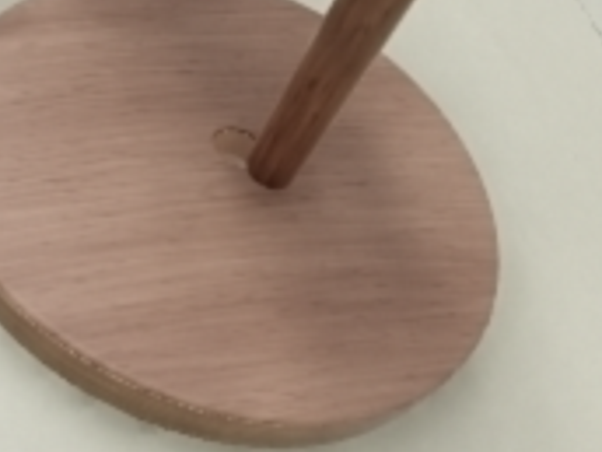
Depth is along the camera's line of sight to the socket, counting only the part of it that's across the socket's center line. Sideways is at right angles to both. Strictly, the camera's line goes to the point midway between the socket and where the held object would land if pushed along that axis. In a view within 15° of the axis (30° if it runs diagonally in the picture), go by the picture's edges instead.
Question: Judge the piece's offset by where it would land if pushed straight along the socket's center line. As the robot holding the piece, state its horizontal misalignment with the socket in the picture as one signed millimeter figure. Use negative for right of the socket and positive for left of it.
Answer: -8.6 mm
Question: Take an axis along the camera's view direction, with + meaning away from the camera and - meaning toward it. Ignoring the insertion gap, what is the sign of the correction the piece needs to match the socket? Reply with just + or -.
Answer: +
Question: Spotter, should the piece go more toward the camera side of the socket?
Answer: No
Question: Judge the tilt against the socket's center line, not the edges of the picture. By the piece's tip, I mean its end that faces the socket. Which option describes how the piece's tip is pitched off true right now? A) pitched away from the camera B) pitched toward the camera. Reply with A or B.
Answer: A
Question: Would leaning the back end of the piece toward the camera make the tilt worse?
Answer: Yes
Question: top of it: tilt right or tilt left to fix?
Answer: left
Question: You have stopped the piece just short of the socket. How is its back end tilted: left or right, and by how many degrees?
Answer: Right, 3°
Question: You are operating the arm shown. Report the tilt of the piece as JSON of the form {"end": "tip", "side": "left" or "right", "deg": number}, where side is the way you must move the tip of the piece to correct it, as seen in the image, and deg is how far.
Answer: {"end": "tip", "side": "right", "deg": 3}
